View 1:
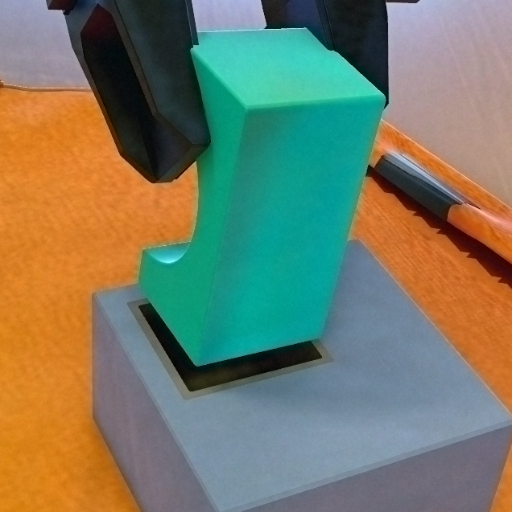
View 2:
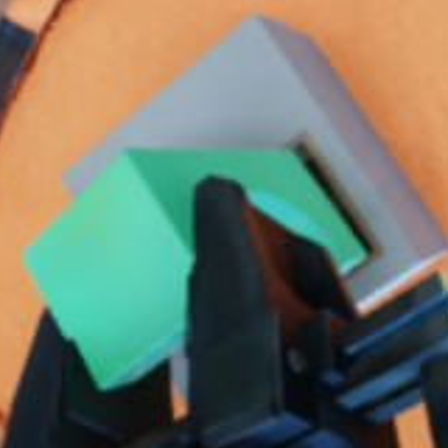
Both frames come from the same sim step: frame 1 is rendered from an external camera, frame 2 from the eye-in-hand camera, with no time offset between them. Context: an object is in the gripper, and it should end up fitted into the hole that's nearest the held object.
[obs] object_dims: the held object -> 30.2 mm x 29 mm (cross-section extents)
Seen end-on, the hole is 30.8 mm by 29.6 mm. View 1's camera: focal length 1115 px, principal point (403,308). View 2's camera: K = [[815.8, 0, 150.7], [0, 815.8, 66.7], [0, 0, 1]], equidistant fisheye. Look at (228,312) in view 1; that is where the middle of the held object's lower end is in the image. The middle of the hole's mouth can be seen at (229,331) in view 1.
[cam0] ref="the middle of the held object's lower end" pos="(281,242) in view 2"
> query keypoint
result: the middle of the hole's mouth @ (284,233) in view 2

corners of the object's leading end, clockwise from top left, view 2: (202,230), (292,148), (369,254), (269,332)
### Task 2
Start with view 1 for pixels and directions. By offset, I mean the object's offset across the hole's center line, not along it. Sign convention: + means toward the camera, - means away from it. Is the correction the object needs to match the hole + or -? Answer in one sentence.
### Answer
The correction is +.
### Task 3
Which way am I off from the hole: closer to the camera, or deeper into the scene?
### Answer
Deeper into the scene.
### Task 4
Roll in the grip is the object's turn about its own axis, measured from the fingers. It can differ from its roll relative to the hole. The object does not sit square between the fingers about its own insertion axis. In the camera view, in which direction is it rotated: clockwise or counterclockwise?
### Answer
Counterclockwise
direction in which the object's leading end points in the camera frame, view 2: [0.59, 0.09, 0.80]
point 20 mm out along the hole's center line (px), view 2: (247,238)
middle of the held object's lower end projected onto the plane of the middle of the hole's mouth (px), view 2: (287,241)
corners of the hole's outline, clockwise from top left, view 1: (137,305), (264,278), (323,357), (189,392)
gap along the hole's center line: 3.9 mm
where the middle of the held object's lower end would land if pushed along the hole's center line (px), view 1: (227,325)
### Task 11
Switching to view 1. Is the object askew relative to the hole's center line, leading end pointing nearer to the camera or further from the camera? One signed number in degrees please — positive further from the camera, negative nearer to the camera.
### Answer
-1
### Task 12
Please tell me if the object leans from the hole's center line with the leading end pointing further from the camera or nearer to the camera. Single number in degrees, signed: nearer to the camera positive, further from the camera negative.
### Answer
+1
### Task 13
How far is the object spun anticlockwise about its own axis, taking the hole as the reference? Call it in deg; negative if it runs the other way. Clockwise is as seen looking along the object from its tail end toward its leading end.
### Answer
+4
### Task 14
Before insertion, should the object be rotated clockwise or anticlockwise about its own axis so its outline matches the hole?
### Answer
clockwise
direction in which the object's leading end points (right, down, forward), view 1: [-0.25, 0.78, 0.58]
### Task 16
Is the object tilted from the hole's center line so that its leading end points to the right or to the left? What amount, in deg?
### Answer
left, 5°
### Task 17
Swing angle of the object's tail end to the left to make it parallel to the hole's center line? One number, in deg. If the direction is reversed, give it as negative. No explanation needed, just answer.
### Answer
+5
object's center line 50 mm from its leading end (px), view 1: (271,110)
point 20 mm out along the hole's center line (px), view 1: (236,258)
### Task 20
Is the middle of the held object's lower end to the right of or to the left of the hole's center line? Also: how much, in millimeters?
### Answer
left, 0.6 mm
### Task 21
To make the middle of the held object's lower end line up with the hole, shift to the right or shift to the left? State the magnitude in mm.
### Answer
right, 0.6 mm
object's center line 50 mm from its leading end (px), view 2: (145,268)
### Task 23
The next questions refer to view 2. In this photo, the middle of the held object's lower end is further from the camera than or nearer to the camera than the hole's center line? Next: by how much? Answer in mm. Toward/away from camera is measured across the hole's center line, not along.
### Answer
nearer, 0.5 mm
